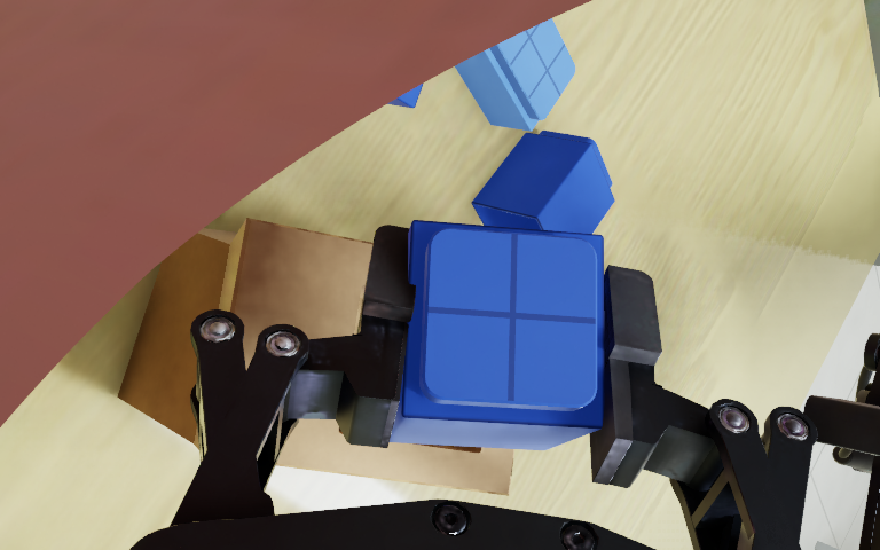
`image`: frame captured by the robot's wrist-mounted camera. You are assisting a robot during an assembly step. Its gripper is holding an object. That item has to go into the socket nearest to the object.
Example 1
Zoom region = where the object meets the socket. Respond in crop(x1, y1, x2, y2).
crop(290, 170, 670, 550)
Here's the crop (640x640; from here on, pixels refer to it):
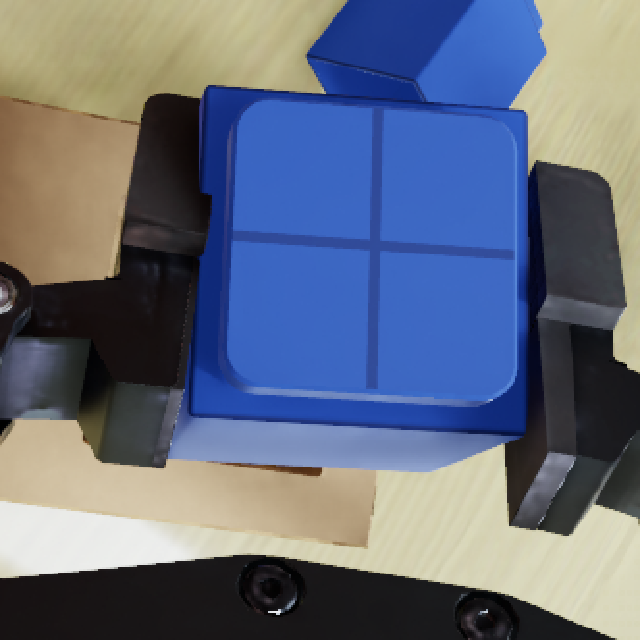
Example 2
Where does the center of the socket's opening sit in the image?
[222, 336]
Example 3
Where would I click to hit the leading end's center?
[301, 327]
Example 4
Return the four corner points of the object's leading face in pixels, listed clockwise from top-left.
[172, 185], [437, 204], [434, 473], [156, 458]
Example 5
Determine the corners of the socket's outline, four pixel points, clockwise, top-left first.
[121, 192], [354, 235], [321, 477], [81, 444]
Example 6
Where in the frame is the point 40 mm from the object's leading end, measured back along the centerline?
[368, 253]
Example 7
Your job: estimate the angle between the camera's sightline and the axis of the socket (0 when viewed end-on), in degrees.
16 degrees
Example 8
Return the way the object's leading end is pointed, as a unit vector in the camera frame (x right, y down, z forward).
[-0.12, 0.26, 0.96]
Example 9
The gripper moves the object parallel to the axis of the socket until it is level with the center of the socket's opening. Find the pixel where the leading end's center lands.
[221, 332]
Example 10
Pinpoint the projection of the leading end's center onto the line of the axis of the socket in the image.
[302, 332]
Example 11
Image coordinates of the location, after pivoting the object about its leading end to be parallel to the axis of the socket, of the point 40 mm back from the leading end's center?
[440, 319]
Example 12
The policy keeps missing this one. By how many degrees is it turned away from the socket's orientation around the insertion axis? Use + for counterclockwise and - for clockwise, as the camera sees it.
4°
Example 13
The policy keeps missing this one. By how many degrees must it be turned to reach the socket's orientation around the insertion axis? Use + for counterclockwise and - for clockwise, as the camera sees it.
-4°
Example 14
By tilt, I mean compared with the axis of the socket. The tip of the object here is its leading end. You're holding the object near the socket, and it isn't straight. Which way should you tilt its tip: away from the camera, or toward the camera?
toward
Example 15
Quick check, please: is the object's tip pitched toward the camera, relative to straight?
No
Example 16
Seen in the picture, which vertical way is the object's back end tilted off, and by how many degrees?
Up, 9°
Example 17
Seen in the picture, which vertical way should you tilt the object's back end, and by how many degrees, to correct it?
Down, 9°
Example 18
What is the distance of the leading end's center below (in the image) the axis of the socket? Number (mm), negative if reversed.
-0.6
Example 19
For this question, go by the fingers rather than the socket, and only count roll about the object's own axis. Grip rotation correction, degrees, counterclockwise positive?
-6°
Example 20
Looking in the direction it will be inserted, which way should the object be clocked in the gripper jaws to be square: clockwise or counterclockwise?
Clockwise
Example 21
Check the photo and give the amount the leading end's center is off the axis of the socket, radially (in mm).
0.6 mm
